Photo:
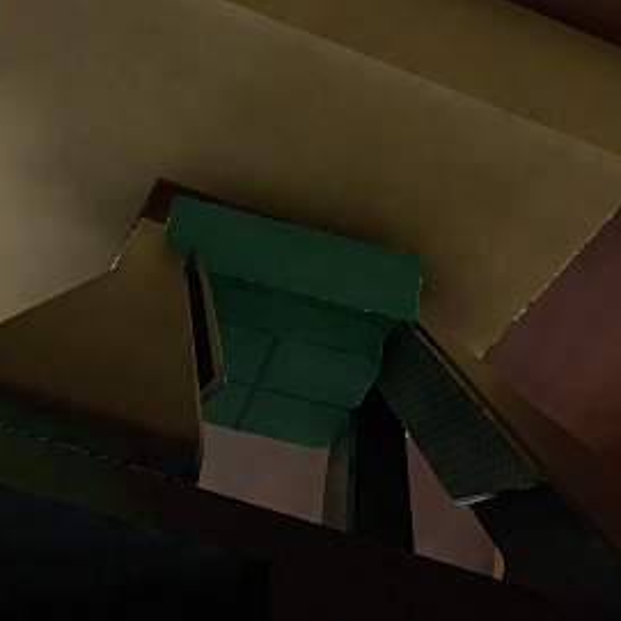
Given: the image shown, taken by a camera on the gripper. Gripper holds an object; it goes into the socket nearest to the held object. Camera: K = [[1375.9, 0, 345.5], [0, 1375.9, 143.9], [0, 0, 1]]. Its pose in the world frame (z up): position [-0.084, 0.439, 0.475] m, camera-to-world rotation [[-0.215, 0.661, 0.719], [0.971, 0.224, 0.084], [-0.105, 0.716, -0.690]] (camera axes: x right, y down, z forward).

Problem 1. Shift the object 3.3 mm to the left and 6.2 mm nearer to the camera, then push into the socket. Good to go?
No. That move goes the wrong way. Tilt the object's back end 5° nearer to the camera, pivoting on its leading end. Roll it 8° clockwise, as seen from its back end. Shift the object 3.3 mm to the left and 6.2 mm further from the camera. Then push it straight in.

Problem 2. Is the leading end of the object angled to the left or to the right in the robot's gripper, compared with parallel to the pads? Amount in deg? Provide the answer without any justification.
0°

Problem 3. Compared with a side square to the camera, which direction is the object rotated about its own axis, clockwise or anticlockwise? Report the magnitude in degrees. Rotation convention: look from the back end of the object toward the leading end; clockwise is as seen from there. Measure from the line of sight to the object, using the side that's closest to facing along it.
7° clockwise

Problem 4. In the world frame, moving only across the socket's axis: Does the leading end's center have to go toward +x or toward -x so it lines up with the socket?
+x

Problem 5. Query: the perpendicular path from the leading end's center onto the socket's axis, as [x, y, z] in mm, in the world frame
[6.4, -2.9, 0.0]

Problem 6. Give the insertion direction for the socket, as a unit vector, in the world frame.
[0.00, 0.00, -1.00]

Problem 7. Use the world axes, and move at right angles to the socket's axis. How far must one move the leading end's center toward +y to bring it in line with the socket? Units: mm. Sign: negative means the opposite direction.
-2.9

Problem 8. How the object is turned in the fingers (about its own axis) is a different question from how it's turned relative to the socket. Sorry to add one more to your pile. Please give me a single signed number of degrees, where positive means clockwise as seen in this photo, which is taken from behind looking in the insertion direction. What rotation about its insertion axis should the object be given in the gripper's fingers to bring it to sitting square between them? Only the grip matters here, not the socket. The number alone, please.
8

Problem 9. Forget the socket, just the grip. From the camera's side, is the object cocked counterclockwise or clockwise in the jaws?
counterclockwise

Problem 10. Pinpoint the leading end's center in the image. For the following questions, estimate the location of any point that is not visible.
(273, 291)

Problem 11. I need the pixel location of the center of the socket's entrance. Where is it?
(245, 303)

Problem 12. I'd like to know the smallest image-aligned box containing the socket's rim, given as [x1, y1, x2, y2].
[79, 176, 428, 409]

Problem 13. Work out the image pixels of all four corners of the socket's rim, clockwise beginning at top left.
(158, 176), (428, 273), (319, 409), (79, 330)

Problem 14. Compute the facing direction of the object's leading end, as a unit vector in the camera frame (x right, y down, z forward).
[0.13, -0.77, 0.63]

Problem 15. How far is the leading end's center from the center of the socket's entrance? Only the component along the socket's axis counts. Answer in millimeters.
2.0 mm

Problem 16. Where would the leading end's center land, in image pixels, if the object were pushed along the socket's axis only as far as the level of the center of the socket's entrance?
(275, 279)

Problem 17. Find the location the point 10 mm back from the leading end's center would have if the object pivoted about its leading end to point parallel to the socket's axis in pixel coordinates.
(261, 354)
